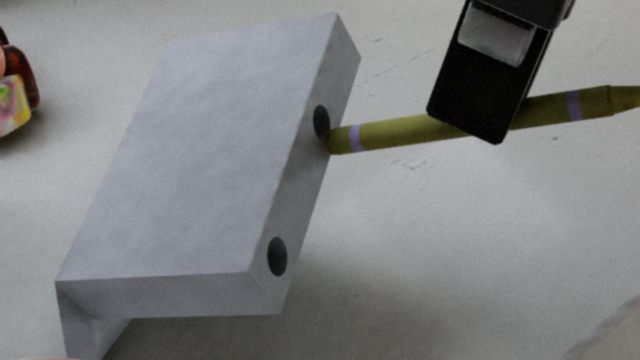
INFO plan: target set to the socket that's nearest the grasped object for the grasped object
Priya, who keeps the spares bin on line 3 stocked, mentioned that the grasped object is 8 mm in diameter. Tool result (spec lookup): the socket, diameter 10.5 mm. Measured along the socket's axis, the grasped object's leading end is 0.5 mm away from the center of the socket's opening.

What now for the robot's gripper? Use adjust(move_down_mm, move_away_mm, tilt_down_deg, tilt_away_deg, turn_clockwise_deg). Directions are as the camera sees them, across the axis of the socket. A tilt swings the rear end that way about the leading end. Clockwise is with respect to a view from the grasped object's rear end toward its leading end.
adjust(-5.8, -3.0, 2, 1, 0)
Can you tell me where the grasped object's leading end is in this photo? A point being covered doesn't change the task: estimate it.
[330, 142]
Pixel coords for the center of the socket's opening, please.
[321, 122]
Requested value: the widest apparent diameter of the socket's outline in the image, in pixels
37
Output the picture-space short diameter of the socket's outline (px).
17
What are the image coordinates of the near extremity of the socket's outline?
[313, 123]
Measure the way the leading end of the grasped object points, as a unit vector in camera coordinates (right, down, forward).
[-0.87, 0.11, 0.48]
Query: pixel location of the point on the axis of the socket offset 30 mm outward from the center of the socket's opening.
[419, 111]
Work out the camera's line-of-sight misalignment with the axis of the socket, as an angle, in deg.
63
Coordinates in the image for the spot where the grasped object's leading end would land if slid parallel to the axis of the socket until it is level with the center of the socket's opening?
[328, 142]
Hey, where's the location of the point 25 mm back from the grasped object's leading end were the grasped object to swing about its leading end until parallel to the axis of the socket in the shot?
[411, 133]
